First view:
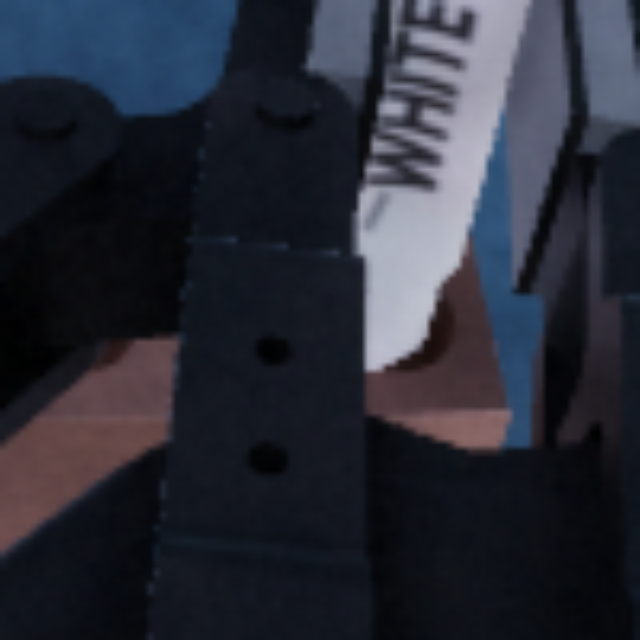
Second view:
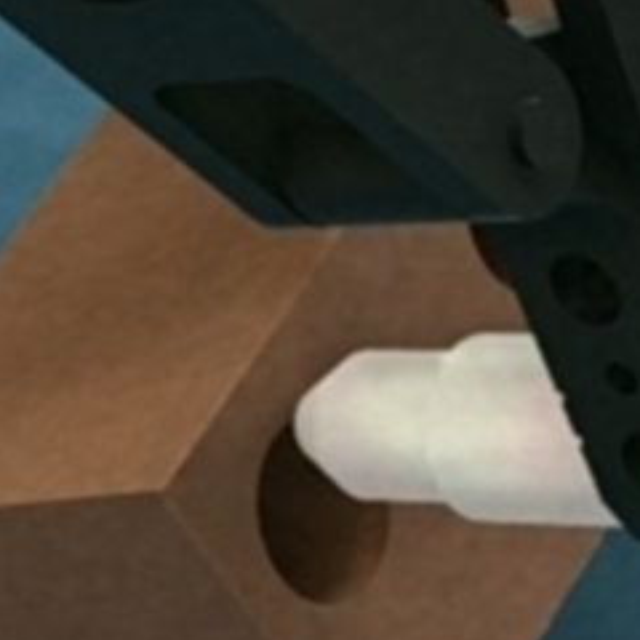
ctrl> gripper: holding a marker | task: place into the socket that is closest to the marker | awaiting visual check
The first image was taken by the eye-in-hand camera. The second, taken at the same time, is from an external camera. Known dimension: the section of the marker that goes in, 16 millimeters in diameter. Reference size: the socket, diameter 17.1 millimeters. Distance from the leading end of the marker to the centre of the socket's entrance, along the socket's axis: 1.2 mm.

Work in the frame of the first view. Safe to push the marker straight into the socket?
Not yet. Tilt the marker's tail end 6° nearer to the camera, pivoting on its leading end. Move the marker 1.9 mm to the right and 7.3 mm further from the camera. Then push it straight in.
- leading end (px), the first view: (366, 353)
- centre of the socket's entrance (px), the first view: (390, 319)
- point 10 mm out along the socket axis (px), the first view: (402, 268)
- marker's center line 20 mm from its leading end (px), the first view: (394, 236)
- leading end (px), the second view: (317, 423)
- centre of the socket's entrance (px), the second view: (324, 508)
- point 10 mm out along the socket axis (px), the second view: (406, 500)
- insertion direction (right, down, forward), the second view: [-0.74, 0.07, 0.67]
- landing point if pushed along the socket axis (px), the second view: (308, 424)
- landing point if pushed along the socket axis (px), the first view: (365, 359)
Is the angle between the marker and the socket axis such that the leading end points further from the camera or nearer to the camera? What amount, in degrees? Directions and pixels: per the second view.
2° nearer
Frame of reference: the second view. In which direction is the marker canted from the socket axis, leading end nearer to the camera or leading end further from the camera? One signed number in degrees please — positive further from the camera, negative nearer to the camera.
-2
